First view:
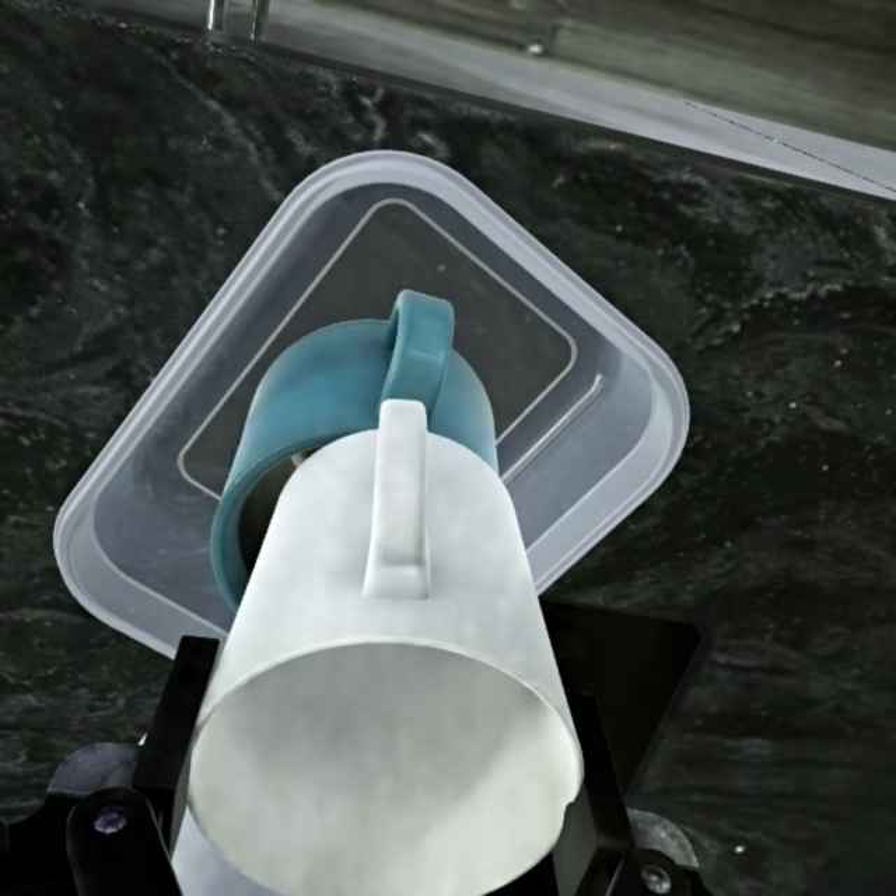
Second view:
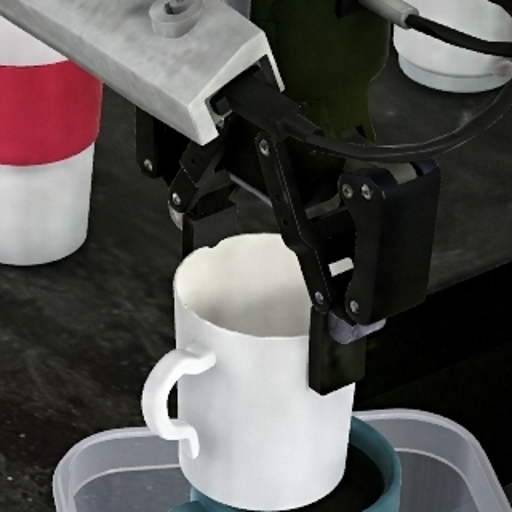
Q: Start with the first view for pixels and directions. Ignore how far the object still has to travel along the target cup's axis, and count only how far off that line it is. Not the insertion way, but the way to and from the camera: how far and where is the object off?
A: 10 mm too close to the camera
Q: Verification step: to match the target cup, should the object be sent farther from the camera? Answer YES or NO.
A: YES
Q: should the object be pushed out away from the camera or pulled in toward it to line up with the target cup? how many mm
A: pushed out away from the camera, 10 mm
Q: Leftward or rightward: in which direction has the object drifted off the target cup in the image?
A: Rightward
